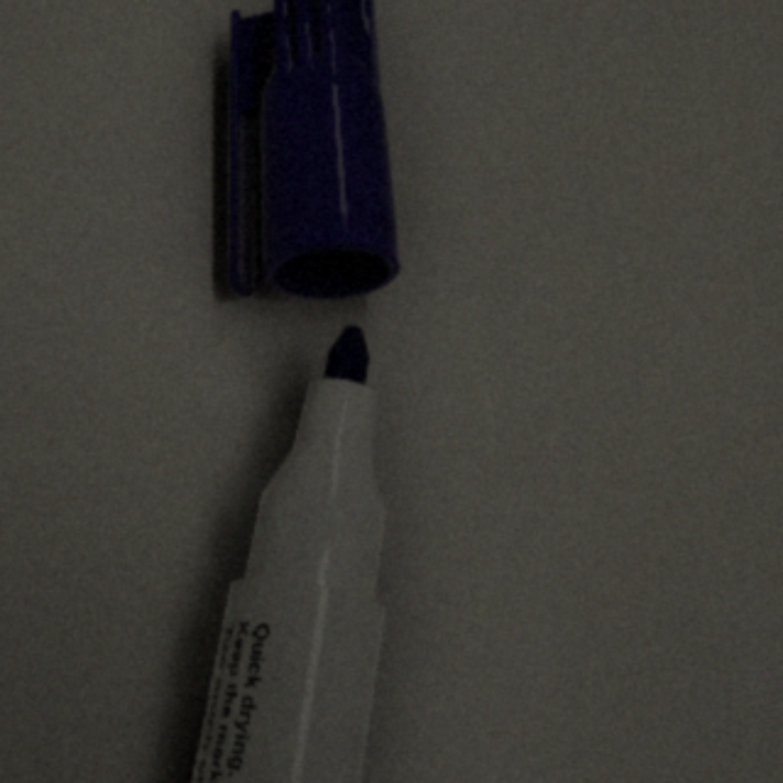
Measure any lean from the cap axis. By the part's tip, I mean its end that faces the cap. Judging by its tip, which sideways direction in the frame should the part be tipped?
Left
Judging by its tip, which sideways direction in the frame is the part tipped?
Right
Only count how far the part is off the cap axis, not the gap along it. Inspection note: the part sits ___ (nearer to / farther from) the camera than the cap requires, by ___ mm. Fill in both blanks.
Nearer to, 5 mm
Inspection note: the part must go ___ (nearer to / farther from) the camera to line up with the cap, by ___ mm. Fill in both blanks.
Farther from, 5 mm
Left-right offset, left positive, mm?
-2 mm
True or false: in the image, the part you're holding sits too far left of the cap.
False
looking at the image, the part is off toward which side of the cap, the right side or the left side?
the right side
